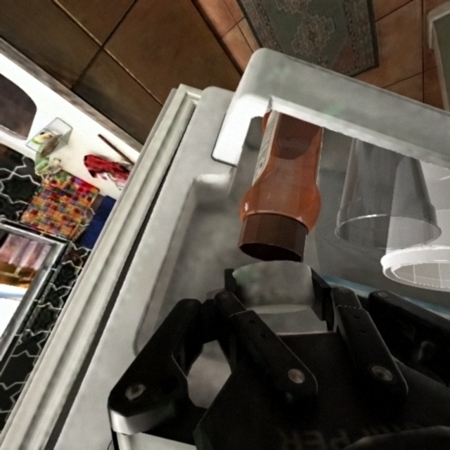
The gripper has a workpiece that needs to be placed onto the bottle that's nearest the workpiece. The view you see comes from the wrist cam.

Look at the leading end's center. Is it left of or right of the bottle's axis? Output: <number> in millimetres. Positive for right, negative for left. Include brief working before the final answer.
Leading end at (270, 273), bottle at (269, 254)
Gap along the axis ≈ 12.8 mm
Pushed straight on, it lands at (273, 256)
Its miss has a component of 4.1 px right
Scale that way ≈ 1.41 px/mm
Offset = 4.1 / 1.41 = 2.9 mm
So: 2.9
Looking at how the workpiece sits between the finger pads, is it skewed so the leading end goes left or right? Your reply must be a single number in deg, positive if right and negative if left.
1
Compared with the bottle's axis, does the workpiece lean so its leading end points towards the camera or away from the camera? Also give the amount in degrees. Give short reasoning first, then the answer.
If it were straight, the workpiece would be seen about 79° from end-on
It's seen about 74° from end-on
Its back end leans 79 - 74 = 5° towards the camera, so its leading end points away from the camera
So: 5 deg away
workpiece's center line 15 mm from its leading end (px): (272, 295)
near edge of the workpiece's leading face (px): (271, 260)
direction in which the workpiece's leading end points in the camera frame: [-0.02, -0.87, 0.49]
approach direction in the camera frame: [0.24, -0.90, 0.35]
